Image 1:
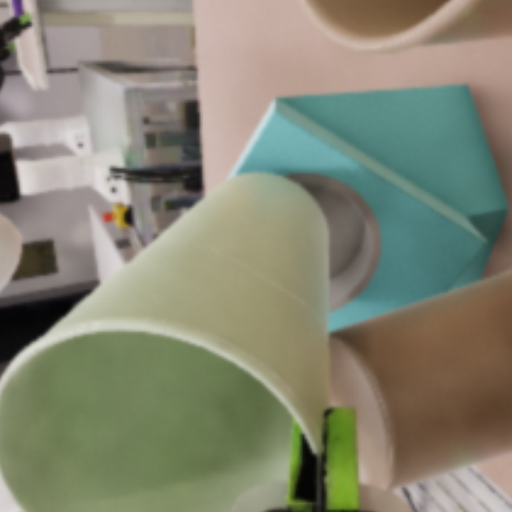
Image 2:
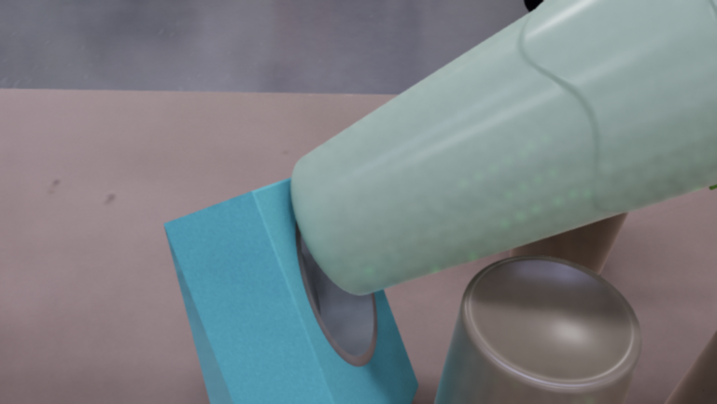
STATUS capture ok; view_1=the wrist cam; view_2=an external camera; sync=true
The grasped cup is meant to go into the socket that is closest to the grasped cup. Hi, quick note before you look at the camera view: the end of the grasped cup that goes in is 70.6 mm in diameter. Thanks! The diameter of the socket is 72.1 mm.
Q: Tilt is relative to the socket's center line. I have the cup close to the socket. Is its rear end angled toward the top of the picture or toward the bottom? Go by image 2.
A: Top
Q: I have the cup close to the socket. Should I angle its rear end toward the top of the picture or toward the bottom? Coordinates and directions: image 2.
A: Bottom
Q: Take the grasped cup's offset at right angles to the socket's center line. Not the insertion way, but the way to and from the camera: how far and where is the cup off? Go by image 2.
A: 5.3 mm too close to the camera
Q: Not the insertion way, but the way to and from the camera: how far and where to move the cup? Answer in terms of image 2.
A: 5.3 mm farther from the camera
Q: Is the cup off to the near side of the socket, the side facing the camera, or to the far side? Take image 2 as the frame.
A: near
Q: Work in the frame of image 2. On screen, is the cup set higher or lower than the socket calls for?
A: higher
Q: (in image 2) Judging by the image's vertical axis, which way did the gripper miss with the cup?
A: Up
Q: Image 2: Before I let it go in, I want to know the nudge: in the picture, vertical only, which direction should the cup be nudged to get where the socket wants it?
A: Down
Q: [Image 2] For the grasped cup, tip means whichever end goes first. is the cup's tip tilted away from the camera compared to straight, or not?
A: yes
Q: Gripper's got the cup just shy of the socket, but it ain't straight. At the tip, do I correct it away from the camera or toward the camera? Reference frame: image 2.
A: Toward
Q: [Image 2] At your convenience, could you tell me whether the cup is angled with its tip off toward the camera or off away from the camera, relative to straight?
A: Away
